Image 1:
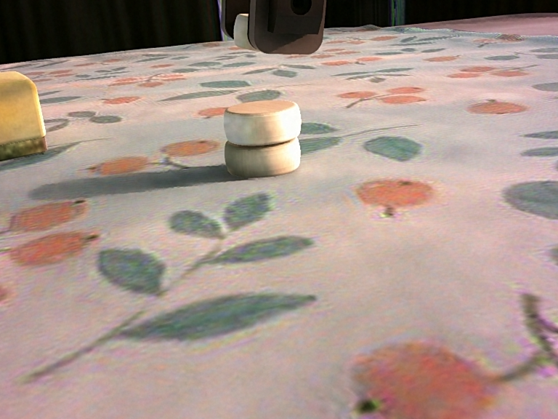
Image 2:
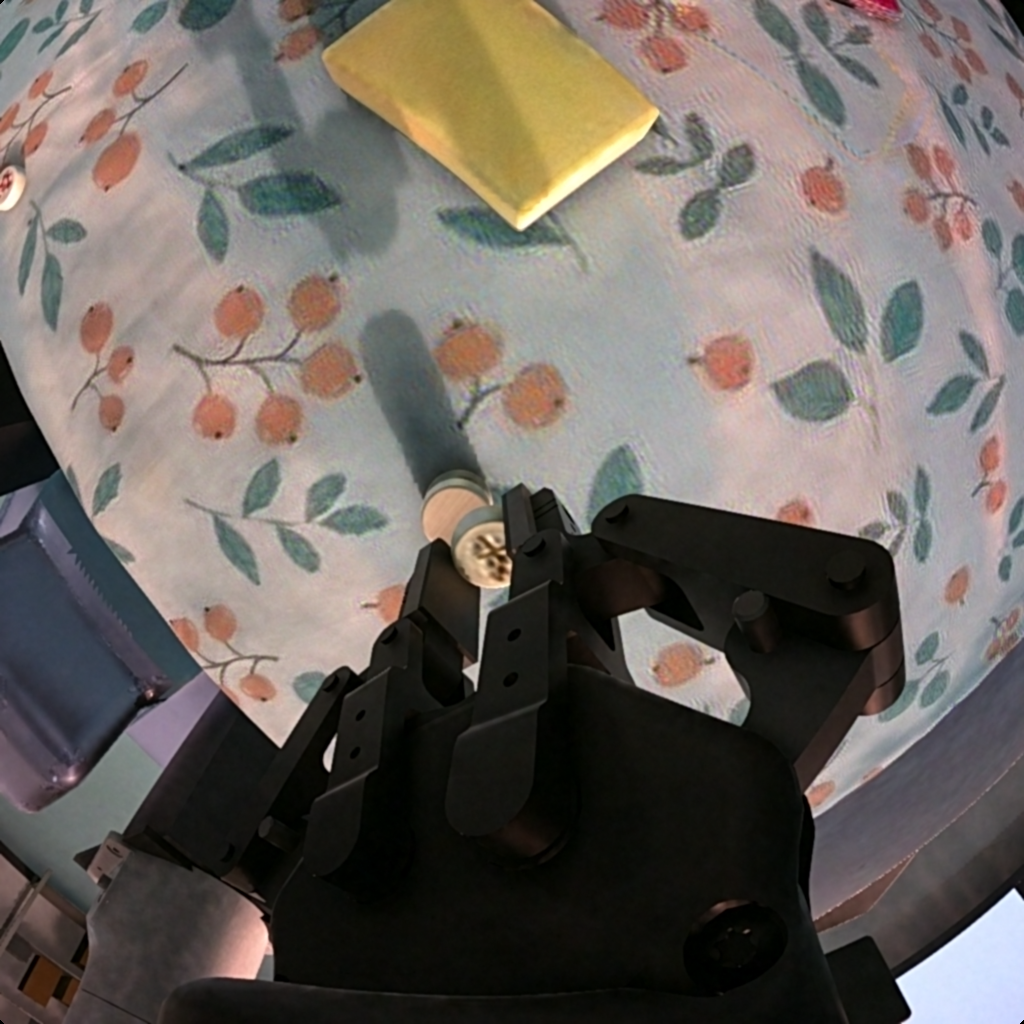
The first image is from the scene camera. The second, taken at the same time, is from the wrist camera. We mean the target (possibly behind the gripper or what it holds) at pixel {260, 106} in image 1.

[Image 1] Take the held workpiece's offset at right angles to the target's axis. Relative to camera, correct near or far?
Near
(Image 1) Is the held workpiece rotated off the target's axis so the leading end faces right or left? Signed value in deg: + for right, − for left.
-11
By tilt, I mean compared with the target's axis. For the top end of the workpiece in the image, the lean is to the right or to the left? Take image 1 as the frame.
right
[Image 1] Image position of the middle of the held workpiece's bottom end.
[270, 50]
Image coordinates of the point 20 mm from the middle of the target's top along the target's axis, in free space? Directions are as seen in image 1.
[255, 41]
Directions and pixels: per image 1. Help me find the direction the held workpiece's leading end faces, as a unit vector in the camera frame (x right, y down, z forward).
[-0.11, 0.93, 0.34]
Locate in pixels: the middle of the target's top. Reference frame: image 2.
[455, 519]
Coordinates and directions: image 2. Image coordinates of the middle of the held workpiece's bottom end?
[492, 538]
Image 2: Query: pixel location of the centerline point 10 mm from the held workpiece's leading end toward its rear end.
[493, 555]
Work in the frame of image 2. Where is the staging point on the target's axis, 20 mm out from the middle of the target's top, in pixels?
[450, 539]
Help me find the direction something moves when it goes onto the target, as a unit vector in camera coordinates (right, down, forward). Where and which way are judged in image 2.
[-0.04, -0.29, 0.96]
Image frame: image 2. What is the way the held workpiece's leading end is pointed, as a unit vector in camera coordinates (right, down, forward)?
[-0.08, -0.46, 0.89]
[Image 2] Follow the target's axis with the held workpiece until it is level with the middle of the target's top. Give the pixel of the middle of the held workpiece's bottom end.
[491, 522]
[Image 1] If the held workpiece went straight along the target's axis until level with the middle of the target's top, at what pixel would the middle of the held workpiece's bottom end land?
[274, 99]
